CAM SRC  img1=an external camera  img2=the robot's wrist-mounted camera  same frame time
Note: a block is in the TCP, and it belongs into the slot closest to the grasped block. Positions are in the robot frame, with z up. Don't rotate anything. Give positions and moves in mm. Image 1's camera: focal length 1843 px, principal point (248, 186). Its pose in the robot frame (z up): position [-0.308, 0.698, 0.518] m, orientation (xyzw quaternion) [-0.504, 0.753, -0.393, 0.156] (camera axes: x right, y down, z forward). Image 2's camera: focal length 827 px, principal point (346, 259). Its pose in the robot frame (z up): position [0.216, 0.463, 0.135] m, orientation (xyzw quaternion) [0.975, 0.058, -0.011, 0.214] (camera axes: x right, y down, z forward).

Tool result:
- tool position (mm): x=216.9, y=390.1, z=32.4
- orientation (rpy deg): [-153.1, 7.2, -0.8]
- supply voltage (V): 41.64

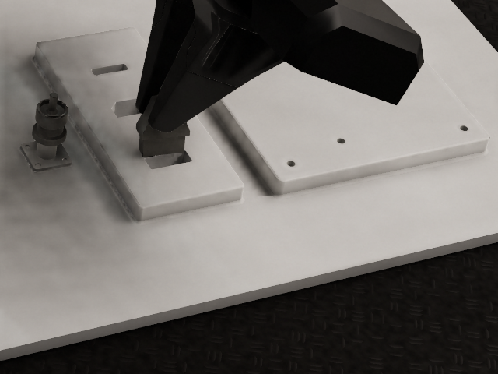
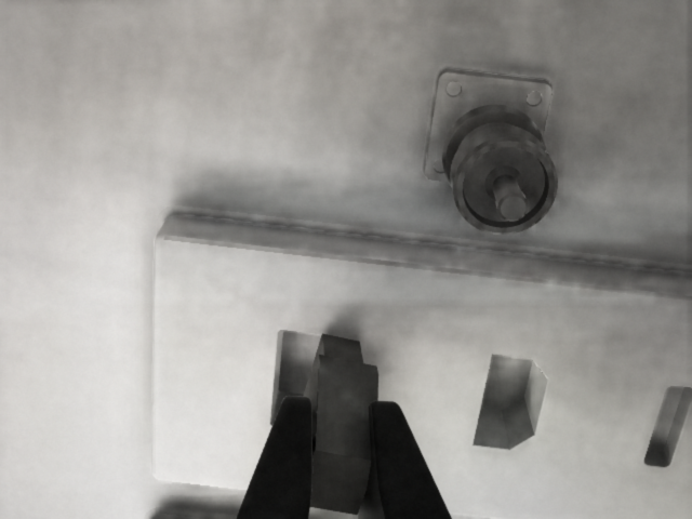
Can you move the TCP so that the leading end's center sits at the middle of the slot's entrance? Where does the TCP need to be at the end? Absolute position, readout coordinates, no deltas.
x=211.7, y=389.1, z=31.3
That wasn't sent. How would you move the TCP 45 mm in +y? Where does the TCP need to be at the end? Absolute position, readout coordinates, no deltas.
x=216.9, y=435.1, z=32.4
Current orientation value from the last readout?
[-153.1, 7.2, -0.8]
